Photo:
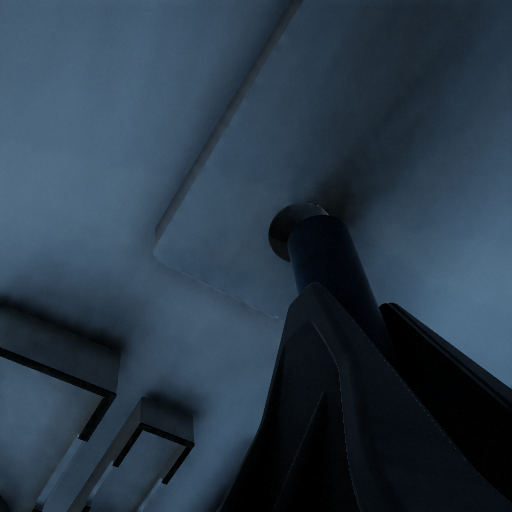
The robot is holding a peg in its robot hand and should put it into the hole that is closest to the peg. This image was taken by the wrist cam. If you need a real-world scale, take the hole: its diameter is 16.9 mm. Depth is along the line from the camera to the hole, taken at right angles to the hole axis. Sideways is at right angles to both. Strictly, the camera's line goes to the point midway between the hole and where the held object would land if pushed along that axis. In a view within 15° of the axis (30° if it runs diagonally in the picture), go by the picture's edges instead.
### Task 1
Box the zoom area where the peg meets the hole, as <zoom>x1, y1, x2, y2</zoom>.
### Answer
<zoom>200, 160, 380, 340</zoom>
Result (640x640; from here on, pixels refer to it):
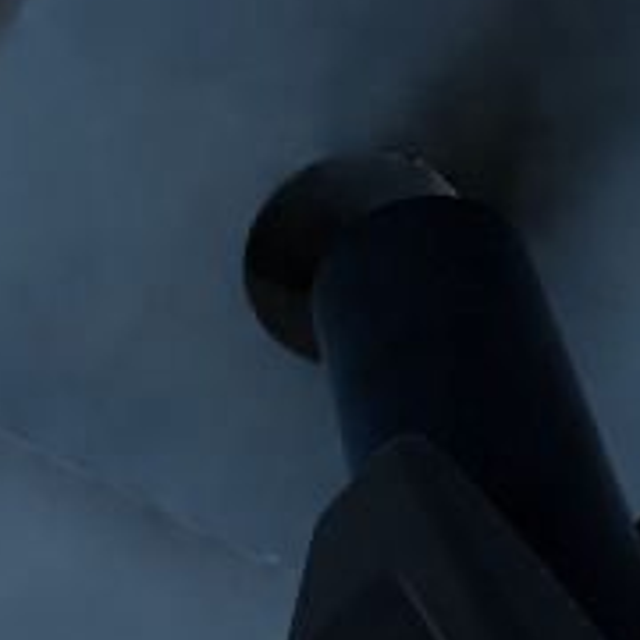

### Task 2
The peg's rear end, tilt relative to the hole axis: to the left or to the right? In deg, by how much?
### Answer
7° left

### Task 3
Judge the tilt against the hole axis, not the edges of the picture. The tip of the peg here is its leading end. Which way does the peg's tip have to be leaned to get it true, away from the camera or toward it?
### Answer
Away

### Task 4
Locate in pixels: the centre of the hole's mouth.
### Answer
(359, 261)

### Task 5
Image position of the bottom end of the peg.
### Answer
(422, 288)

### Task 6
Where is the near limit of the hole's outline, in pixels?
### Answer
(308, 166)

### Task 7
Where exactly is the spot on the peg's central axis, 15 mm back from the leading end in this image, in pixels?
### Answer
(460, 414)

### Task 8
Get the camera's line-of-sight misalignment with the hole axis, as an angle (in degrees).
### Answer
26

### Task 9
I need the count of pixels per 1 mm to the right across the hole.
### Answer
13.6

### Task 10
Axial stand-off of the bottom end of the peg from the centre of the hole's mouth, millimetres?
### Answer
8 mm

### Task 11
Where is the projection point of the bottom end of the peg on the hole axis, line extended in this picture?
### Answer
(382, 305)

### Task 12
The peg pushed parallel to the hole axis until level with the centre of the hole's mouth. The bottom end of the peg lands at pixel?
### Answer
(397, 244)
